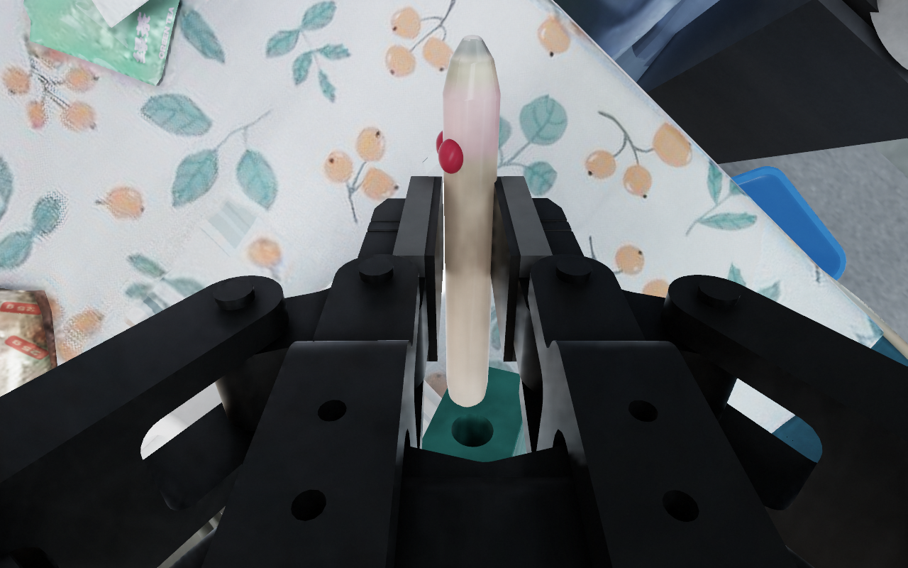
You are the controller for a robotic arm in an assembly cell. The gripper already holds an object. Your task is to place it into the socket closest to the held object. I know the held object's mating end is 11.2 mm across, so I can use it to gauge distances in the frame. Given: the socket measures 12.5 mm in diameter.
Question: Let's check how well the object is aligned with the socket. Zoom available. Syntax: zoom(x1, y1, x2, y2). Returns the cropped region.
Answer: zoom(340, 270, 560, 490)
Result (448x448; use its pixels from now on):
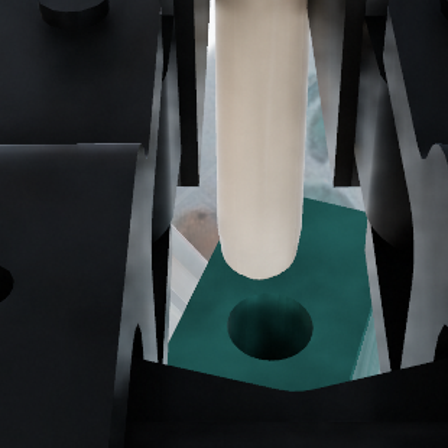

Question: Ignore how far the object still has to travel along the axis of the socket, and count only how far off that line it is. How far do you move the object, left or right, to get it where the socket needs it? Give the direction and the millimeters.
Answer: 2 mm right

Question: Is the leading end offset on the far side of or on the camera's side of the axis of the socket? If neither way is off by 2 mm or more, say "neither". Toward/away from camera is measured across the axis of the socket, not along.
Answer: neither

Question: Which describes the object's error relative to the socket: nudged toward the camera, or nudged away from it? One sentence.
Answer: It's nudged toward the camera.
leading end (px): (258, 266)
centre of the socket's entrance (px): (270, 325)
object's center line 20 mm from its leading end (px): (260, 153)
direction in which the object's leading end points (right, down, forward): [0.00, 0.84, 0.54]
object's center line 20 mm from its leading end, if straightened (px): (262, 153)
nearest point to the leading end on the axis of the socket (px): (272, 258)
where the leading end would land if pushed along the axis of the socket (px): (257, 333)
